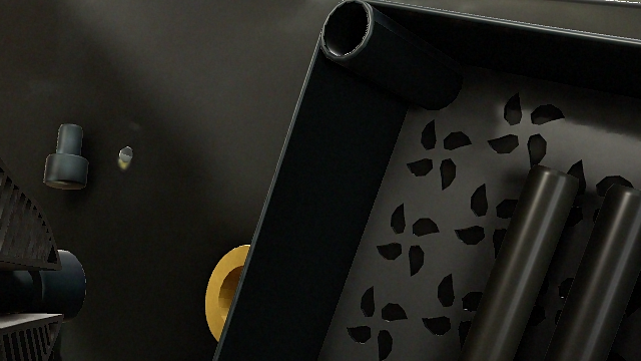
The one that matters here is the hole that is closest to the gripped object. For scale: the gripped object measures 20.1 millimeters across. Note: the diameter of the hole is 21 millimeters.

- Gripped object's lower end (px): (64, 286)
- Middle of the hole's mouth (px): (240, 296)
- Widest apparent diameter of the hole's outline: 63 px
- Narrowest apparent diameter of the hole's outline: 43 px
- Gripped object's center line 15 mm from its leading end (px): (16, 289)
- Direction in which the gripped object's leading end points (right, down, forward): [0.54, 0.06, 0.84]
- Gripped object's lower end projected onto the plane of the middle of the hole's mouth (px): (218, 307)
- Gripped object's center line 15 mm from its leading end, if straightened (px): (14, 279)
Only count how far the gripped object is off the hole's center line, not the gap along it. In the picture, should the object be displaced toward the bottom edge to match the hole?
No
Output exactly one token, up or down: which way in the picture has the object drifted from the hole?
down
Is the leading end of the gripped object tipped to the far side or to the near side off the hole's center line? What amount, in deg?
Far side, 8°
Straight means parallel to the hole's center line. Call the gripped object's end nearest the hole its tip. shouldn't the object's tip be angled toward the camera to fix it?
yes
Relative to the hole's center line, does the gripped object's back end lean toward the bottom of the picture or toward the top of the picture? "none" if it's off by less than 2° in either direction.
Down
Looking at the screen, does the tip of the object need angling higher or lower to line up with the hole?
Lower
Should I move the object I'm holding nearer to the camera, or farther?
I should move it nearer.
